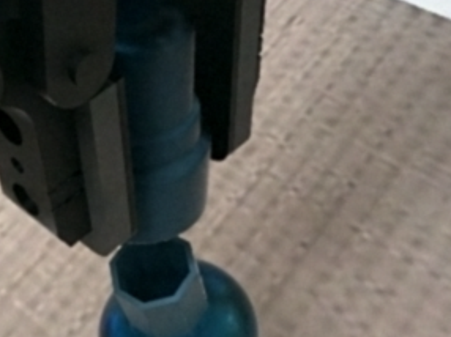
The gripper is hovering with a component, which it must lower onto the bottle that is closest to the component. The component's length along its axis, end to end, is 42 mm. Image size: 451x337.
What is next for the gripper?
Swing the component's top 10° to the left and 7° toward the viewer, pivoting on its lower end. Move the component 3.1 mm to the left and 5.1 mm toward the viewer. Then guide it straight on.
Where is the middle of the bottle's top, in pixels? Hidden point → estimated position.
(152, 267)
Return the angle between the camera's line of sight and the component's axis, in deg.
42
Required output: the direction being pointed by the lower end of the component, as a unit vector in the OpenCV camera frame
[0.07, 0.69, 0.72]
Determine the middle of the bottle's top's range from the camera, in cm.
16.5 cm
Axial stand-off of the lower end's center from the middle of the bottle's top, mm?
17.7 mm
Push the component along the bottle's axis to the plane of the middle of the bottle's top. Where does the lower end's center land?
(158, 242)
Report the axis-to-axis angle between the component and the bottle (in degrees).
12
